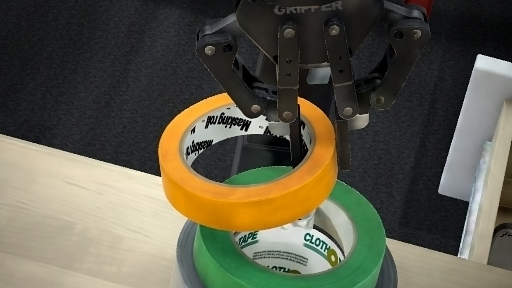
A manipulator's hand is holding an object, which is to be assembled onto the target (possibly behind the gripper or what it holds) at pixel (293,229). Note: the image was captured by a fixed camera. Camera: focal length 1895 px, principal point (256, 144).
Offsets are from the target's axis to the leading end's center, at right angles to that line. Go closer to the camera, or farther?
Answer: Closer.

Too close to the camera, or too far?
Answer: Too far.

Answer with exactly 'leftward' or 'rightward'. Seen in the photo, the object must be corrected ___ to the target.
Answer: rightward

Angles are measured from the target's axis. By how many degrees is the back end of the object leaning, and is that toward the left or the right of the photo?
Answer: 13°, toward the left.
